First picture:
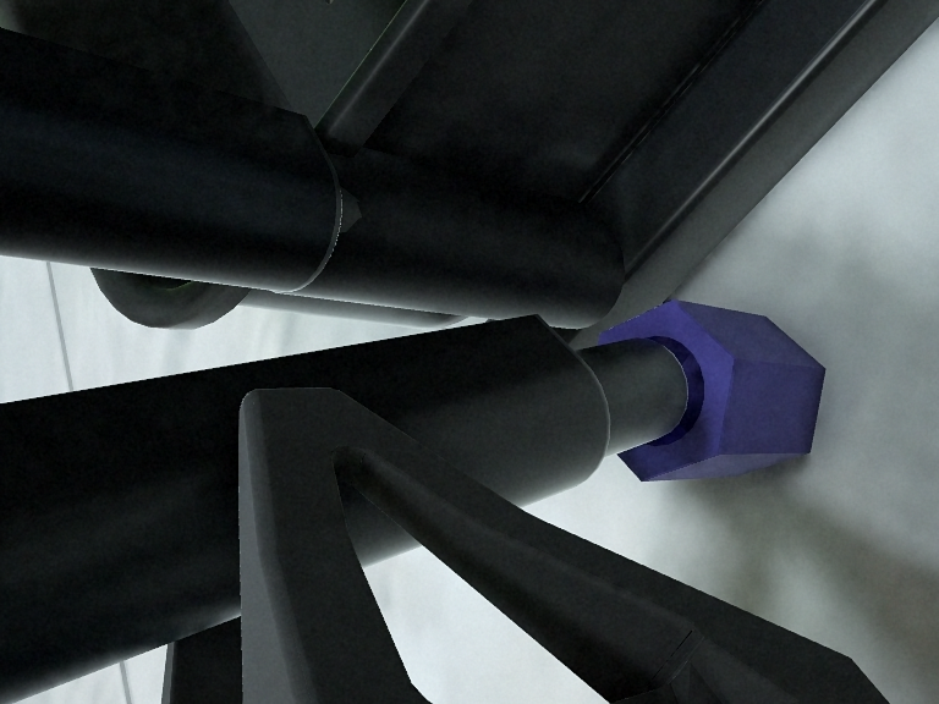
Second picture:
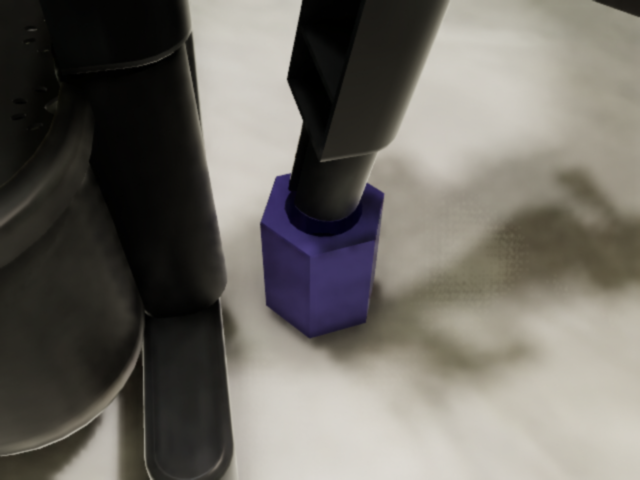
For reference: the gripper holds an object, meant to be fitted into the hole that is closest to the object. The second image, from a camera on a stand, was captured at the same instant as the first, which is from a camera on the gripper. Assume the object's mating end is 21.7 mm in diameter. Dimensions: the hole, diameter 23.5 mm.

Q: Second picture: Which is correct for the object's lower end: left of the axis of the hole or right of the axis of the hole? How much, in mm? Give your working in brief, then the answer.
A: Leading end at [323, 193], hole at [323, 207]
Gap along the axis ≈ 5.0 mm
Pushed straight in, it lands at [323, 205]
Its miss has a component of 0.4 px left
Scale that way ≈ 3.3 px/mm
Offset = 0.4 / 3.3 = 0.1 mm
So: left, 0.1 mm
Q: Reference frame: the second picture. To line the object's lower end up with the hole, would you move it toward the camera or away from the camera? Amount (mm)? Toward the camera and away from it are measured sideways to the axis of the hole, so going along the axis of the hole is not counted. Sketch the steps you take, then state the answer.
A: The second picture: leading end at [323, 193], hole at [323, 207]
The first picture: leading end at [644, 387], hole at [655, 390]
Let g be the gap along the axis, d the offset away from the second picture's camera, and s the offset to the right in the second picture
s ≈ -0.1 mm
In the second picture it looks 3.9 mm out along the axis: 0.68 g + 0.74 d = 3.9
In the first picture it looks 2.2 mm out along the axis: 0.54 g - 0.71 d - 0.45 s = 2.2
Solving: g = 4.9 mm, d = 0.7 mm
So: toward, 0.7 mm
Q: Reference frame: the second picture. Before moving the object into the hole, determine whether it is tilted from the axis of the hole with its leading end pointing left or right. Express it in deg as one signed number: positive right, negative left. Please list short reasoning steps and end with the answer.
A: Leading end at [323, 193]
50 mm back along its center line: [362, 67]
If it were straight, that would be at [327, 52]
The difference has a component of 35.1 px right
At about 4.11 px/mm, that's 35.1 / 4.11 = 8.5 mm
Its rear end leans asin(8.5 / 50) = 10° that way, so its leading end points left
So: -10
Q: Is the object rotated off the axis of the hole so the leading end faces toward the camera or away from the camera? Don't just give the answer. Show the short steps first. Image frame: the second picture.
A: If it were straight, the object would be seen about 44° from end-on
It's seen about 40° from end-on
Its rear end leans 44 - 40 = 4° toward the camera, so its leading end points away from the camera
So: away
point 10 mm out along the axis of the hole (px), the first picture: [629, 389]
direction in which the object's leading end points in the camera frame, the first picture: [0.66, -0.13, 0.74]
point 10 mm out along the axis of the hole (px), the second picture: [324, 183]
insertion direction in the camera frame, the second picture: [-0.01, 0.64, 0.77]
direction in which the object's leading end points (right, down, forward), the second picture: [-0.18, 0.56, 0.81]
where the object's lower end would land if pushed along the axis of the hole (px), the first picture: [657, 388]
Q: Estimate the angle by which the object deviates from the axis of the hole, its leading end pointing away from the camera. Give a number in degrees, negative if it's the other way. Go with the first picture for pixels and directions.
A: +1
